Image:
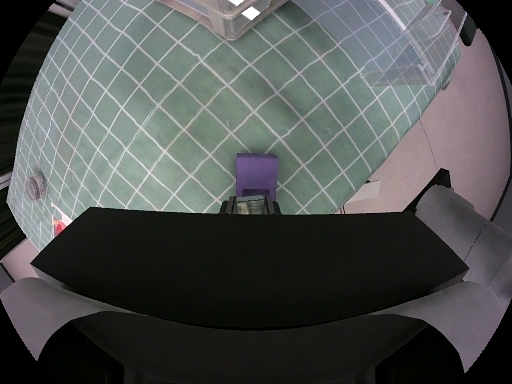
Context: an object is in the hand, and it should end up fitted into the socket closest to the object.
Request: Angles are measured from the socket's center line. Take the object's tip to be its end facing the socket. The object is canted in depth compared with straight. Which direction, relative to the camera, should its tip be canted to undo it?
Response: Toward the camera
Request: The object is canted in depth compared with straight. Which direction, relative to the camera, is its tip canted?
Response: Away from the camera
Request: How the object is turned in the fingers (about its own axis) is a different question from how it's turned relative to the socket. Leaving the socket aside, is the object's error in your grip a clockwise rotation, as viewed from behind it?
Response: No
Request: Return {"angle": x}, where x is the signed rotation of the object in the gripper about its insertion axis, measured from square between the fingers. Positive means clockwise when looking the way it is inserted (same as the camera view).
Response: {"angle": -6}
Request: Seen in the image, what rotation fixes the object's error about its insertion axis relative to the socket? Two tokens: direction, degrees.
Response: clockwise 7
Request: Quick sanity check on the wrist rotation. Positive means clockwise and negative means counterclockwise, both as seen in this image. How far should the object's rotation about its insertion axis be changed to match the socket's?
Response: 7°
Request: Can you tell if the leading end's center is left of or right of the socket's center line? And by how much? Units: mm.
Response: Left, 6.9 mm
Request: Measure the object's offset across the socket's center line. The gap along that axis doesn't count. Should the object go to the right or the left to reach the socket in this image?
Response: The right
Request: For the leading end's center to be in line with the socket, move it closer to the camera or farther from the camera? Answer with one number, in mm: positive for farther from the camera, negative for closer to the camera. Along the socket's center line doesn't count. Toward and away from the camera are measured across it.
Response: -2.5
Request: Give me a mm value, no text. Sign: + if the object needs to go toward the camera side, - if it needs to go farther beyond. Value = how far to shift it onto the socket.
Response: 2.5
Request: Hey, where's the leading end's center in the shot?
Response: (250,205)
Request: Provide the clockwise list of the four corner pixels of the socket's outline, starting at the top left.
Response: (242,188), (269,189), (268,207), (241,207)
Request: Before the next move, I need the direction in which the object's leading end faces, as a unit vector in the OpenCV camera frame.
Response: [-0.07, -0.24, 0.97]
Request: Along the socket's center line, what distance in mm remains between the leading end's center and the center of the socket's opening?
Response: Hard to tell from this far: probably 0 to 24 mm. A closer look would settle it.
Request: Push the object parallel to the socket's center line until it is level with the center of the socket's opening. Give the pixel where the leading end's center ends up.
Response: (250,201)
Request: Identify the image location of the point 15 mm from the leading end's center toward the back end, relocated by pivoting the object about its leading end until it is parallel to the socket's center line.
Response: (251,210)
